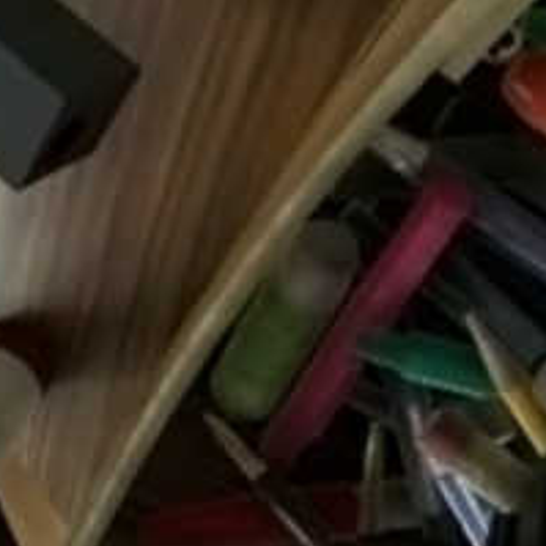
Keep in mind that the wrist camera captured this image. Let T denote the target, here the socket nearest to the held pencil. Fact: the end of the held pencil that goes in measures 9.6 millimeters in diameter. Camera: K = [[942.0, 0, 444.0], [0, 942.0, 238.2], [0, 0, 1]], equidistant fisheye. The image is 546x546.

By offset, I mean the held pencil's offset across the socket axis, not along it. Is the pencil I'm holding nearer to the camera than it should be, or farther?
It's nearer than it should be.
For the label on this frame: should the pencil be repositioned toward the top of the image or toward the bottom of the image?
Bottom
